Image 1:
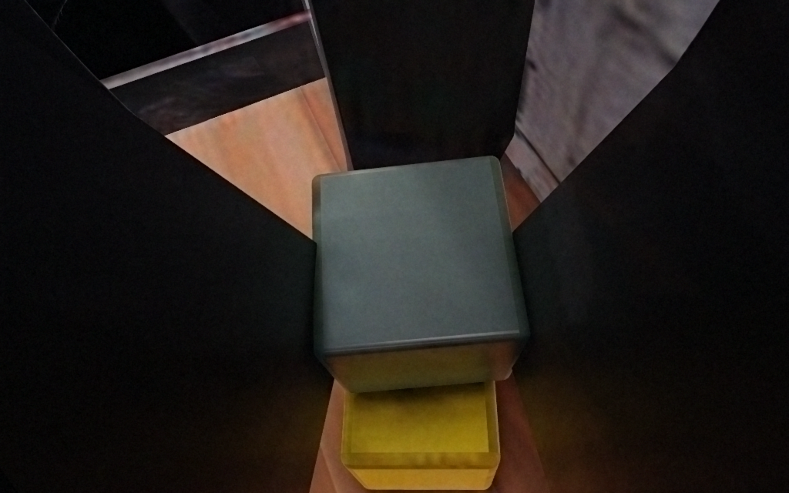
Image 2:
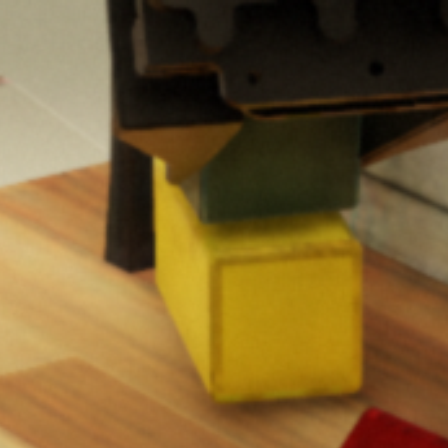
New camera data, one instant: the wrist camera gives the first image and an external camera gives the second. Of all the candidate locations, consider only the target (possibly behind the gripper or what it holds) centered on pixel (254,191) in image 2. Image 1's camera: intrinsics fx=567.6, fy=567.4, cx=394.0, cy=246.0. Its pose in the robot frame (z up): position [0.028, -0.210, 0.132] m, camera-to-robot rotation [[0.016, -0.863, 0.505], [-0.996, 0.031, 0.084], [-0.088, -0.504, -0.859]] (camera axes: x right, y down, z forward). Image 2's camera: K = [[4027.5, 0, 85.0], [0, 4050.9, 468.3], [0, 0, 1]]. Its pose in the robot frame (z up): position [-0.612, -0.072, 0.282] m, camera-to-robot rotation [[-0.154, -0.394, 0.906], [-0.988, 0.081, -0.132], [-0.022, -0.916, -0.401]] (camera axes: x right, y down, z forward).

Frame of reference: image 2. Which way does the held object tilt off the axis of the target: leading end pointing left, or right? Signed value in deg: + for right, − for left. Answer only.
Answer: -1
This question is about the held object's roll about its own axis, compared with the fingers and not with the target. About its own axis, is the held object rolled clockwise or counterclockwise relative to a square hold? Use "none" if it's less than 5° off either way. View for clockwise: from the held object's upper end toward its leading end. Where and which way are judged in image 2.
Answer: none
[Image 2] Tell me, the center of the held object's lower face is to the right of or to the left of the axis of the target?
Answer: right
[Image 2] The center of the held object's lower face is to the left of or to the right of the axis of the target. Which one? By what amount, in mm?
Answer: right, 1 mm
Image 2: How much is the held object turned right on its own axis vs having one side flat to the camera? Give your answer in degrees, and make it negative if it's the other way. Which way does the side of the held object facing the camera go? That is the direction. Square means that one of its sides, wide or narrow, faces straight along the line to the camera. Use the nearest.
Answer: 16
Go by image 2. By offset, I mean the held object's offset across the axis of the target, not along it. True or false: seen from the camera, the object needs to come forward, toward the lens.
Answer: False
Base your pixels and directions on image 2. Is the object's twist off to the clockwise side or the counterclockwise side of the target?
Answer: counterclockwise
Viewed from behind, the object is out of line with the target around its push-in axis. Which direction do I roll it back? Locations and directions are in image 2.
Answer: Clockwise
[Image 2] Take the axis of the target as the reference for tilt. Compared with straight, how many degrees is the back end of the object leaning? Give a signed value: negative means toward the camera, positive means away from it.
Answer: -6°
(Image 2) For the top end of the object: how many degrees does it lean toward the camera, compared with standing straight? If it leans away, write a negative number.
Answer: +6°
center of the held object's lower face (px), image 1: [419, 310]
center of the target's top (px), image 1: [418, 304]
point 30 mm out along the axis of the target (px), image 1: [407, 221]
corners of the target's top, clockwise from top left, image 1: [356, 184], [479, 179], [500, 464], [338, 464]
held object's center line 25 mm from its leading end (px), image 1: [412, 258]
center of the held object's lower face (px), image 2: [258, 185]
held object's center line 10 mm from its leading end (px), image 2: [260, 135]
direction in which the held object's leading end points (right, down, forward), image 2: [0.00, 0.87, 0.49]
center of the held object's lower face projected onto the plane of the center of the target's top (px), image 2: [259, 195]
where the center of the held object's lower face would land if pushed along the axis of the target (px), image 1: [420, 314]
